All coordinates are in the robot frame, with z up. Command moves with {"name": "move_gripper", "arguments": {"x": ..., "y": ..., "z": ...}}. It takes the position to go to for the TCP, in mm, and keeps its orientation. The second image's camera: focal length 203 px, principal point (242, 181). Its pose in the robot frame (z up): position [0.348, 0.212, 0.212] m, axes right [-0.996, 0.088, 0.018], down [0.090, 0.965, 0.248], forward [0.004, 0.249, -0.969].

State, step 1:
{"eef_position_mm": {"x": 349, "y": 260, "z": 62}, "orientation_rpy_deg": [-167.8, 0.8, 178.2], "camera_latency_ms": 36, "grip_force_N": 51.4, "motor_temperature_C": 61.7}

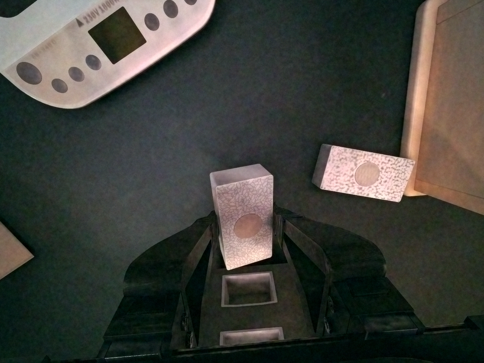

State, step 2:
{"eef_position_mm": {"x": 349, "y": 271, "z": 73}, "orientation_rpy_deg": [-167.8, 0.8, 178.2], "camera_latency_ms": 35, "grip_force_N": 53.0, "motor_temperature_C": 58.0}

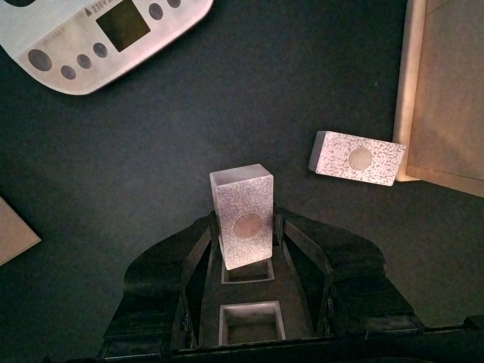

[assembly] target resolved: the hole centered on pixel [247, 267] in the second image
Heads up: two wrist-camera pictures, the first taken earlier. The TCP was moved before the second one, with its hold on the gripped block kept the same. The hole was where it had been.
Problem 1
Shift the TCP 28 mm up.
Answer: {"name": "move_gripper", "arguments": {"x": 349, "y": 271, "z": 101}}

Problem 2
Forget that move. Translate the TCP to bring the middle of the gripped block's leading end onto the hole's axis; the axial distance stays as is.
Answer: {"name": "move_gripper", "arguments": {"x": 349, "y": 271, "z": 74}}

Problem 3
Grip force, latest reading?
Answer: 53.0 N
